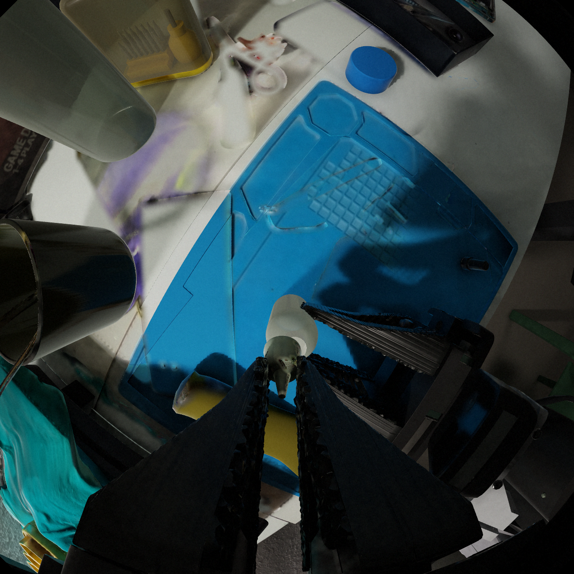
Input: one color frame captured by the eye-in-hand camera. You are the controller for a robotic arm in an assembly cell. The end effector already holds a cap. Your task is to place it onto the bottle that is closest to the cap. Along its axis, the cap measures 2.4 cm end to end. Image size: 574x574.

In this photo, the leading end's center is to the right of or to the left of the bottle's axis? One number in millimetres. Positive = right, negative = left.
-5
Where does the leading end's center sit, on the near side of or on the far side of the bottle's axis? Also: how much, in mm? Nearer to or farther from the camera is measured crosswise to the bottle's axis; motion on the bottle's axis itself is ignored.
3 mm to the near side
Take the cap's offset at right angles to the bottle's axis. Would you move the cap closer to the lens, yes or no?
No
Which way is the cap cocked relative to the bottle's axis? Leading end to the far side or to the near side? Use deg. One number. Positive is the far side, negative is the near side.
-20
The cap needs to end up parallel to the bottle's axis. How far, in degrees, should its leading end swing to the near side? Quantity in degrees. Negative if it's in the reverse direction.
-20
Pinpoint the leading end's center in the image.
[282, 350]
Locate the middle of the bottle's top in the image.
[294, 348]
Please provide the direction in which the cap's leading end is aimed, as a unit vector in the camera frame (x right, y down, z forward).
[0.00, -0.45, 0.89]
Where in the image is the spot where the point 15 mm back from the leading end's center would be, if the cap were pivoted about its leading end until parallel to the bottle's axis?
[281, 365]
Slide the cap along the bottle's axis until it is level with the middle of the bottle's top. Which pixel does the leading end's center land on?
[282, 341]
